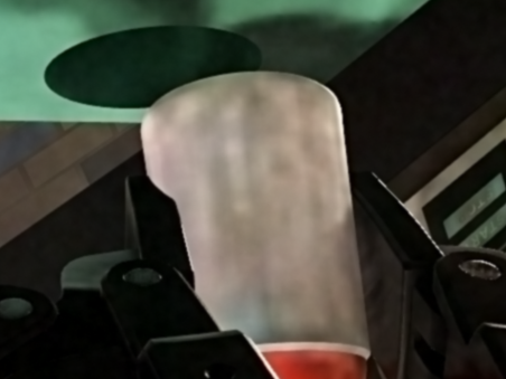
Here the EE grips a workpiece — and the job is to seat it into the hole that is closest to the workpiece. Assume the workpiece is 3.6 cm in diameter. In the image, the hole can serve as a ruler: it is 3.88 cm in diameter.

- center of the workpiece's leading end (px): (237, 110)
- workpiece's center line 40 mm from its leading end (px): (266, 330)
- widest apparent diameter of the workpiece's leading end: 197 px
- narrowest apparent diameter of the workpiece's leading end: 78 px
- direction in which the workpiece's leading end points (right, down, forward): [-0.03, -0.89, 0.45]
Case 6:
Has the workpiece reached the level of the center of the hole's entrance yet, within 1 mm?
no
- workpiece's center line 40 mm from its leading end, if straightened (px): (266, 334)
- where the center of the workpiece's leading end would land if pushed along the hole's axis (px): (233, 81)
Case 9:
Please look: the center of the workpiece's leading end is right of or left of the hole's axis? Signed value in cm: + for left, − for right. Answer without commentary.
-1.4
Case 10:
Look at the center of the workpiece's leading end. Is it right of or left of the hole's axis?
right
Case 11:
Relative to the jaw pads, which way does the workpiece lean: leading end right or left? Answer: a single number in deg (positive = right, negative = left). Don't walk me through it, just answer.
0
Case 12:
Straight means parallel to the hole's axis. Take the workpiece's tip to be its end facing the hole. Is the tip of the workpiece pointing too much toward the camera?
No
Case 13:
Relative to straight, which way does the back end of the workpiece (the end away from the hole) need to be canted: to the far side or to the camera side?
Far side
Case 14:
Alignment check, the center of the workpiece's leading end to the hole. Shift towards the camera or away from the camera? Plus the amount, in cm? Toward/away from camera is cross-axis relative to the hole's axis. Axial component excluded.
towards, 0.9 cm
